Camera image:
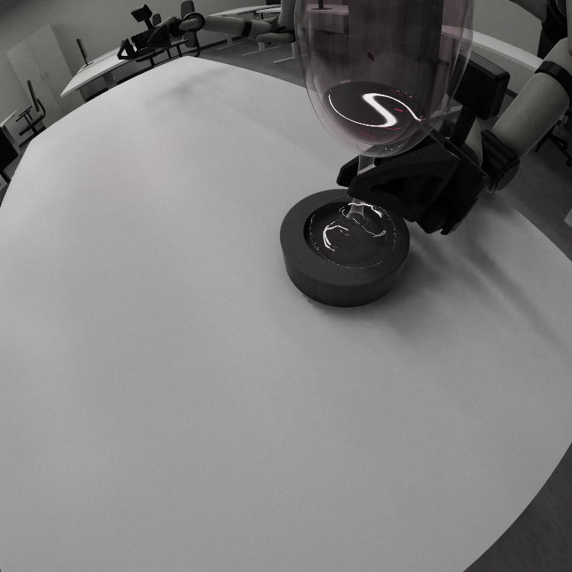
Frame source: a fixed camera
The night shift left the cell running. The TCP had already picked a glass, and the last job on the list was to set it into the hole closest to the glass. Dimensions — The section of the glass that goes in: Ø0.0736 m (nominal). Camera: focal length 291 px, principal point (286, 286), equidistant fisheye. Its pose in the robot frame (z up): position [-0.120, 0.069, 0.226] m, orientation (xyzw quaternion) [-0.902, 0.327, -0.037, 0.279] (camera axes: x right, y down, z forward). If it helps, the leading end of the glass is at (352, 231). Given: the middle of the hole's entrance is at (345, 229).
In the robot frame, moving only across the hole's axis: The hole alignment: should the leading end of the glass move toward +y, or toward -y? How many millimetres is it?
9.9 mm +y
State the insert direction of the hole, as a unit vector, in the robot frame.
[0.00, 0.00, -1.00]
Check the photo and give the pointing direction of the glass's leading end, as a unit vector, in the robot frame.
[0.04, 0.12, -0.99]
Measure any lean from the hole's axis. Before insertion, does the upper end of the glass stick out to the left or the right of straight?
right
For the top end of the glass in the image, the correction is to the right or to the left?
left
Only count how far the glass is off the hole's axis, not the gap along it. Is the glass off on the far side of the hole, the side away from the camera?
No
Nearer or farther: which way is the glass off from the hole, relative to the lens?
Nearer
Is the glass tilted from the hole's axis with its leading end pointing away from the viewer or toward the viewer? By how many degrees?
6° away
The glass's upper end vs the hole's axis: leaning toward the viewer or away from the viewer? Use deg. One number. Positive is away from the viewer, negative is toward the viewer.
-6
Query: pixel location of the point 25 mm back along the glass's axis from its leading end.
(356, 212)
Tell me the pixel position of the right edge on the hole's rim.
(387, 234)
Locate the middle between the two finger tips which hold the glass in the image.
(344, 181)
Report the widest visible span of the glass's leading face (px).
86
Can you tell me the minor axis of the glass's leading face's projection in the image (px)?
69
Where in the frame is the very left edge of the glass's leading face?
(310, 225)
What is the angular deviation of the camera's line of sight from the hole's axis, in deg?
43
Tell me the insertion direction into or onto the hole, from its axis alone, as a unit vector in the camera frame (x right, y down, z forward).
[0.12, 0.53, 0.84]
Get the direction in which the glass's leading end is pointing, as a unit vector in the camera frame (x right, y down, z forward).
[0.07, 0.42, 0.90]
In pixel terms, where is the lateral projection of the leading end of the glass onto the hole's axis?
(345, 224)
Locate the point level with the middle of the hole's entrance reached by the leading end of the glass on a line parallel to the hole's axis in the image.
(352, 236)
